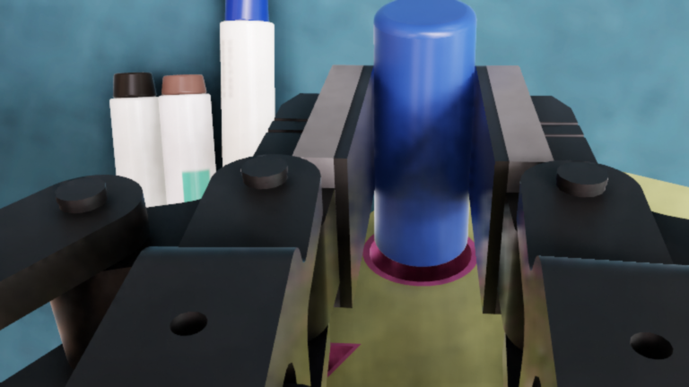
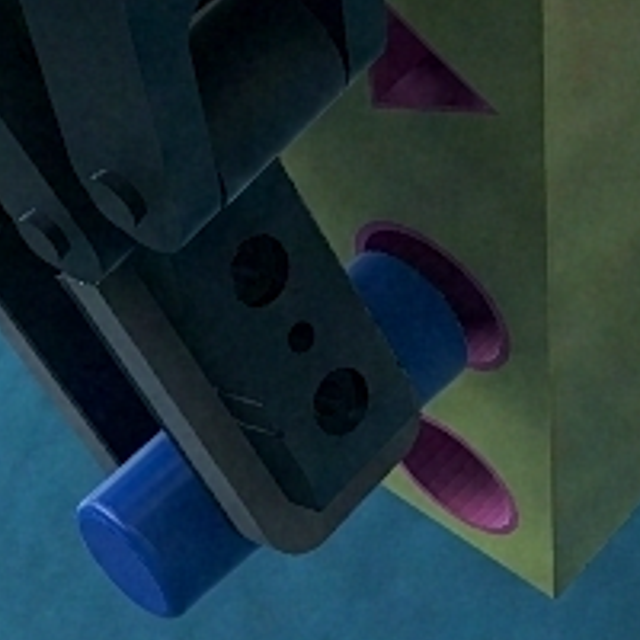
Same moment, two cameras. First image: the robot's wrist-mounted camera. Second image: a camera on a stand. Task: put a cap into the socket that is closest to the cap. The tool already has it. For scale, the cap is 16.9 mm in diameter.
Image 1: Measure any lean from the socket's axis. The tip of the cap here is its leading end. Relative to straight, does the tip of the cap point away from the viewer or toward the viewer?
away
